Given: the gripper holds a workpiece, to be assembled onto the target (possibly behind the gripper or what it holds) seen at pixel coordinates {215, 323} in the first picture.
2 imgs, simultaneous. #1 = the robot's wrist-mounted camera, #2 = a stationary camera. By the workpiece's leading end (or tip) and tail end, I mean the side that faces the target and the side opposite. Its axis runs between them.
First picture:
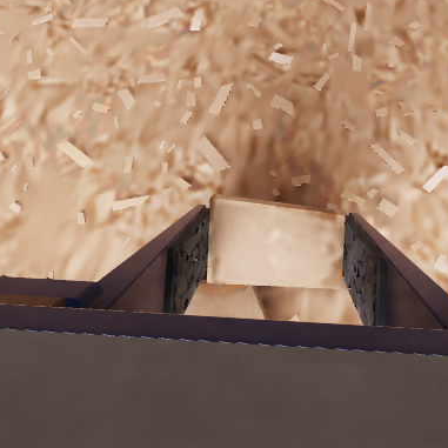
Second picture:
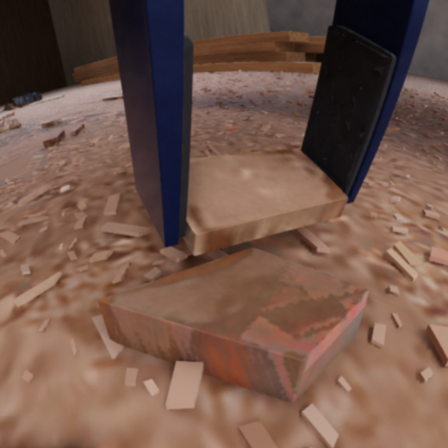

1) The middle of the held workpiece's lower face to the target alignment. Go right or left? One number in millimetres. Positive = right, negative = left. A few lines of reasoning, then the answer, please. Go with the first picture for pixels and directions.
Leading end at (276, 236), target at (215, 323)
Gap along the axis ≈ 5.9 mm
Pushed straight on, it lands at (276, 237)
Its miss has a component of 58.6 px right
Scale that way ≈ 2.37 px/mm
Offset = 58.6 / 2.37 = 24.7 mm
Answer: -24.7
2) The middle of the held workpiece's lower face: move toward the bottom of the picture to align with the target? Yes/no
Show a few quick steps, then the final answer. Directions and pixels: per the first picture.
Leading end at (276, 236), target at (215, 323)
Gap along the axis ≈ 5.9 mm
Pushed straight on, it lands at (276, 237)
Its miss has a component of 86.2 px toward the top of the picture
Scale that way ≈ 2.63 px/mm
Offset = 86.2 / 2.63 = 32.8 mm
Answer: yes
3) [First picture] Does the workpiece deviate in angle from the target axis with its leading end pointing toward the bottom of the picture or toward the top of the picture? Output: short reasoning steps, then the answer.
Leading end at (276, 236)
10 mm back along its center line: (275, 244)
If it were straight, that would be at (275, 235)
The difference has a component of 8.5 px toward the bottom of the picture
At about 2.69 px/mm, that's 8.5 / 2.69 = 3.2 mm
Its tail end leans asin(3.2 / 10) = 19° that way, so its leading end points toward the top of the picture
Answer: up
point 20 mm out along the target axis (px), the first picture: (205, 333)
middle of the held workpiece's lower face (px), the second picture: (249, 198)
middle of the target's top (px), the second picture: (238, 291)
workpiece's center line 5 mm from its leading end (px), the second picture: (251, 185)
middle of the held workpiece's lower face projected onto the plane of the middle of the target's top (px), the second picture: (249, 214)
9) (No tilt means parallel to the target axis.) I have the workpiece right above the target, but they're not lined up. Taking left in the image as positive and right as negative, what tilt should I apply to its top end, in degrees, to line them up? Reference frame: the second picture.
10°
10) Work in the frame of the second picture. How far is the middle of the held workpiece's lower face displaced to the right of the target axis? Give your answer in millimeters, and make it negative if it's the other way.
+3.1
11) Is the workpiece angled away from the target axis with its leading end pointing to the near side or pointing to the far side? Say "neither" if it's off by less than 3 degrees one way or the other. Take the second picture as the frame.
far side
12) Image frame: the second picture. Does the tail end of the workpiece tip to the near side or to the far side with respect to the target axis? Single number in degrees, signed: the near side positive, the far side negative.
+15
